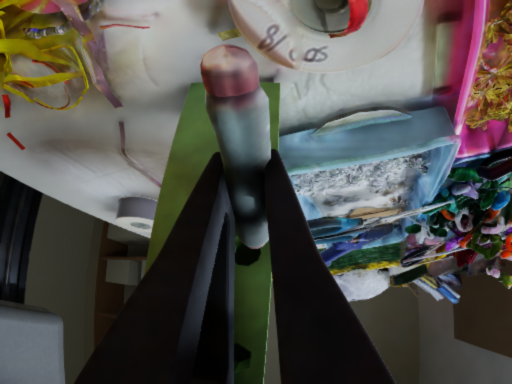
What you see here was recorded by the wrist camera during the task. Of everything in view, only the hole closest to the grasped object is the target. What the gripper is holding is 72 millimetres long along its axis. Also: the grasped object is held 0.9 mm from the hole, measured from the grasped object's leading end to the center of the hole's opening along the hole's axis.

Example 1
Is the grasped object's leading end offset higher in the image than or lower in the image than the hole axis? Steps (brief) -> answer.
Leading end at (255, 241), hole at (244, 249)
Gap along the axis ≈ 0.9 mm
Pushed straight in, it lands at (255, 242)
Its miss has a component of 7.1 px up in the image
Scale that way ≈ 2.57 px/mm
Offset = 7.1 / 2.57 = 2.8 mm
=> Higher

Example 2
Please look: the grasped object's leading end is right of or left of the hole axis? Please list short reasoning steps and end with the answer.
Leading end at (255, 241), hole at (244, 249)
Gap along the axis ≈ 0.9 mm
Pushed straight in, it lands at (255, 242)
Its miss has a component of 10.8 px right
Scale that way ≈ 2.63 px/mm
Offset = 10.8 / 2.63 = 4.1 mm
=> Right

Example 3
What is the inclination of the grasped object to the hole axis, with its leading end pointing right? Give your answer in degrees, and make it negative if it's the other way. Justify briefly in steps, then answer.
Leading end at (255, 241)
50 mm back along its center line: (240, 140)
If it were straight, that would be at (246, 186)
The difference has a component of 7.5 px left
At about 4.82 px/mm, that's 7.5 / 4.82 = 1.6 mm
Its rear end leans asin(1.6 / 50) = 2° that way, so its leading end points right
=> 2

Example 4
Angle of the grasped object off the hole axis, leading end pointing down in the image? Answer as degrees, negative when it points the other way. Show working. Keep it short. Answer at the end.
Leading end at (255, 241)
50 mm back along its center line: (240, 140)
If it were straight, that would be at (246, 186)
The difference has a component of 49.6 px up in the image
At about 4.17 px/mm, that's 49.6 / 4.17 = 11.9 mm
Its rear end leans asin(11.9 / 50) = 14° that way, so its leading end points down in the image
=> 14

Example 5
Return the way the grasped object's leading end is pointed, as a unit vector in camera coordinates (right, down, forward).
[0.07, 0.61, 0.79]
